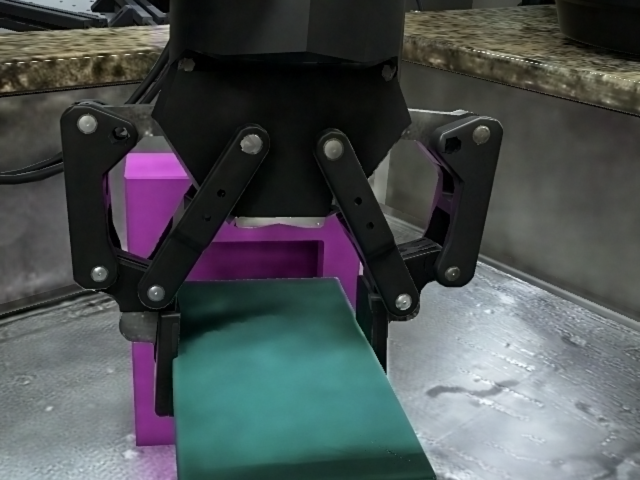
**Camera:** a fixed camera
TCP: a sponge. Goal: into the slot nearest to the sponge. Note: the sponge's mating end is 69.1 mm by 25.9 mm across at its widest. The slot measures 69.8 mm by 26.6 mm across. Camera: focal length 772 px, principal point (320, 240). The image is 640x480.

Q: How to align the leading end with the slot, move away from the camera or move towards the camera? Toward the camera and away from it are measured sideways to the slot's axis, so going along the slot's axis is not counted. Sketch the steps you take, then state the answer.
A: Leading end at (255, 305), slot at (246, 268)
Gap along the axis ≈ 25.3 mm
Pushed straight in, it lands at (248, 278)
Its miss has a component of 10.5 px away from the camera
Scale that way ≈ 2.02 px/mm
Offset = 10.5 / 2.02 = 5.2 mm
Answer: Towards

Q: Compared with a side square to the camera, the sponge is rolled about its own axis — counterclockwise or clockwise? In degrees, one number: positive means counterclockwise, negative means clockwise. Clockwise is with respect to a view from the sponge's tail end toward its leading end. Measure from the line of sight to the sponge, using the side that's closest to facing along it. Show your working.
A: Across its leading end, its midline runs from (171, 308) to (335, 301)
Square to the camera, that would run from (174, 325) to (334, 285)
So it's rolled about 13° clockwise
Answer: -13

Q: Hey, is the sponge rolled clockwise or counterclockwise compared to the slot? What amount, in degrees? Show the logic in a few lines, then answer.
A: Across its leading end, its midline runs from (171, 308) to (335, 301)
Matched to the slot, that would run from (171, 308) to (335, 302)
So it's rolled about 0°
Answer: 0°

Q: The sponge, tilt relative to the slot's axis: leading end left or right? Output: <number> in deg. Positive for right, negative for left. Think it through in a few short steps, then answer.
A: Leading end at (255, 305)
50 mm back along its center line: (271, 369)
If it were straight, that would be at (271, 371)
The difference has a component of 0.0 px left
At about 2.81 px/mm, that's 0.0 / 2.81 = 0.0 mm
Its tail end leans asin(0.0 / 50) = 0° that way
Answer: 0

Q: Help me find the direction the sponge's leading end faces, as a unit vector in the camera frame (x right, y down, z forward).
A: [-0.19, -0.38, 0.90]

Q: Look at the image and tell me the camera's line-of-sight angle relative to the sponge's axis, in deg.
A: 28

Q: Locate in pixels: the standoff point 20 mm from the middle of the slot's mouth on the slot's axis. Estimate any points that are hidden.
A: (251, 288)

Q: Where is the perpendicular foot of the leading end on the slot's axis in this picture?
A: (252, 294)
